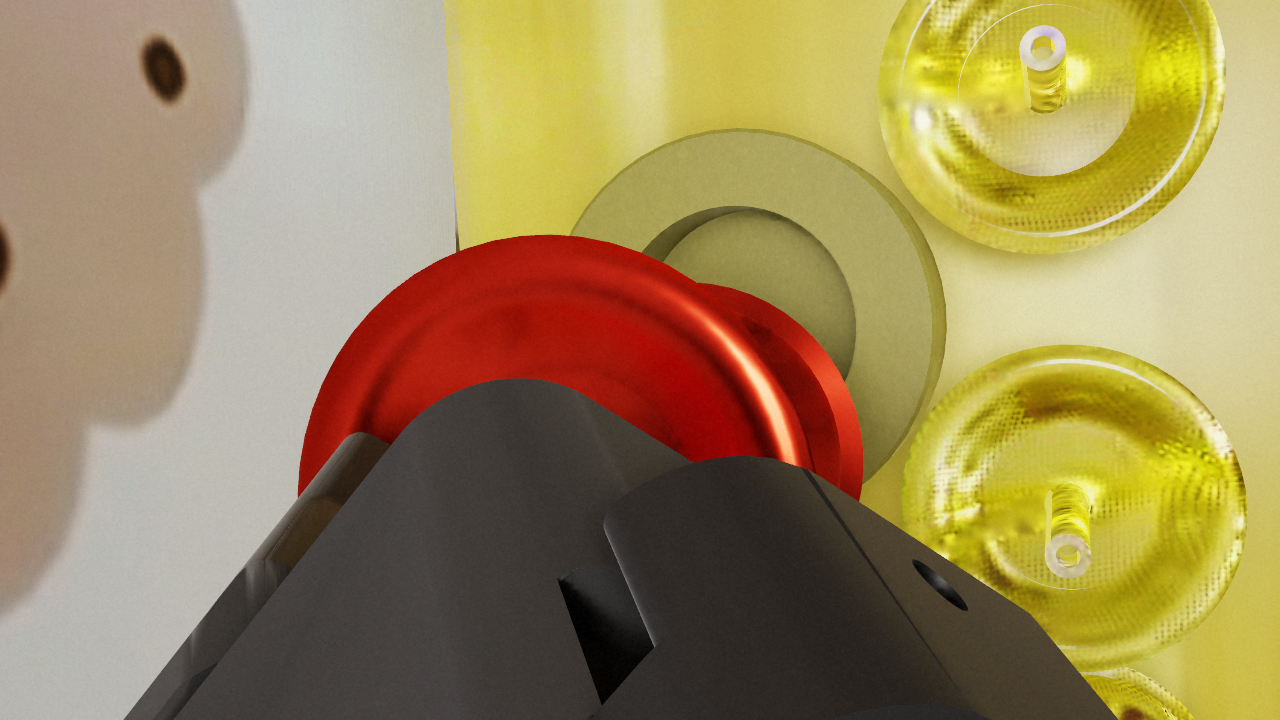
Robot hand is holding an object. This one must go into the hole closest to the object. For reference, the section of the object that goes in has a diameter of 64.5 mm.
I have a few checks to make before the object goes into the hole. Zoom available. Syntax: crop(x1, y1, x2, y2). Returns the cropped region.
crop(520, 0, 1240, 720)
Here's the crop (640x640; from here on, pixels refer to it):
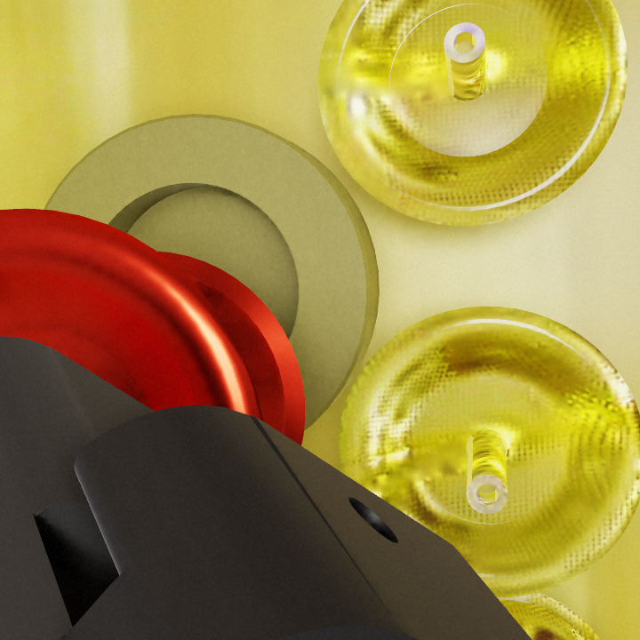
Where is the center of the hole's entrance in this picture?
(189, 292)
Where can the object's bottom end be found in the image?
(150, 406)
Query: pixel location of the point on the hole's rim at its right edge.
(298, 294)
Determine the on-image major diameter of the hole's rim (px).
219 px
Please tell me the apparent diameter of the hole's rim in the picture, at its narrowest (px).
211 px
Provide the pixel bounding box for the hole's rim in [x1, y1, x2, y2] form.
[86, 183, 297, 401]
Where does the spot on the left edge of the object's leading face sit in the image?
(6, 400)
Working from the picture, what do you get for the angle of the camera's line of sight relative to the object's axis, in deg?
16°
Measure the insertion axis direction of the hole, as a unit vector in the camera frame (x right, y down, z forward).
[0.30, -0.06, 0.95]
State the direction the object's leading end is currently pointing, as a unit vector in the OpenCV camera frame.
[0.29, -0.03, 0.96]
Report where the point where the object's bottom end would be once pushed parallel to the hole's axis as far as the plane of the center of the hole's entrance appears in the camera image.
(253, 356)
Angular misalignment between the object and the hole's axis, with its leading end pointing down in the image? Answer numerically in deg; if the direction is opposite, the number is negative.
2
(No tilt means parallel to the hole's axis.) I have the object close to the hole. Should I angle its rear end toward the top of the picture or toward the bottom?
Bottom
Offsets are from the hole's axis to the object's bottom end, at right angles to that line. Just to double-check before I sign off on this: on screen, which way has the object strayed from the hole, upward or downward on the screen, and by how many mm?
Downward, 19.0 mm
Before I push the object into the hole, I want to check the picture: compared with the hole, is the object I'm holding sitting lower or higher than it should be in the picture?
lower
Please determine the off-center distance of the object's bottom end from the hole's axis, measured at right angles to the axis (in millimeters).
27.6 mm
